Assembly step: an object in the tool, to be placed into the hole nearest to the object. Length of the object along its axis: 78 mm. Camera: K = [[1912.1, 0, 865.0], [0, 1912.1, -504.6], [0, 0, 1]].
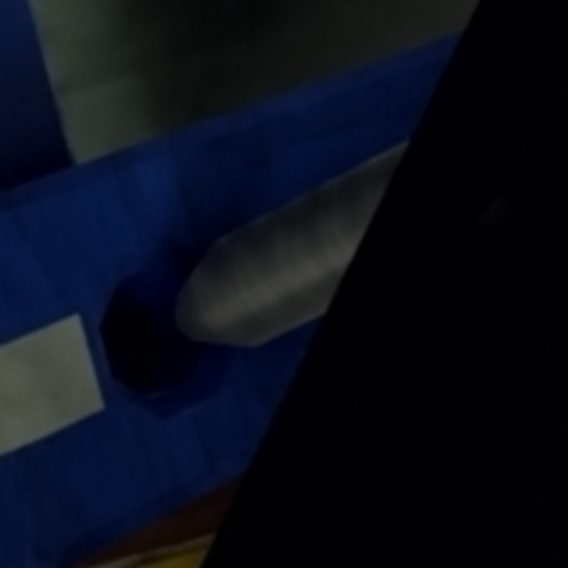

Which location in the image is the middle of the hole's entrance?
(167, 325)

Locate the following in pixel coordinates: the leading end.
(192, 315)

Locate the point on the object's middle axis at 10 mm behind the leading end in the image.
(321, 249)

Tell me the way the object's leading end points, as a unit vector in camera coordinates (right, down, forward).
[-0.81, 0.49, 0.33]

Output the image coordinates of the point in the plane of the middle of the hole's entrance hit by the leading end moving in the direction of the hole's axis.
(170, 322)

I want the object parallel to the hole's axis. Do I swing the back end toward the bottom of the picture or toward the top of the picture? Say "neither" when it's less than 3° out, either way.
Down

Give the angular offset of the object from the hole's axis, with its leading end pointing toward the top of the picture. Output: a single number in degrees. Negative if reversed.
-5

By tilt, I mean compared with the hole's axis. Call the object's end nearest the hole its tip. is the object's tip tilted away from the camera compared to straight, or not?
no

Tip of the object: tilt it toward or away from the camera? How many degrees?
Away, 7°

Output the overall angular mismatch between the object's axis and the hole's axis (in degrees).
9
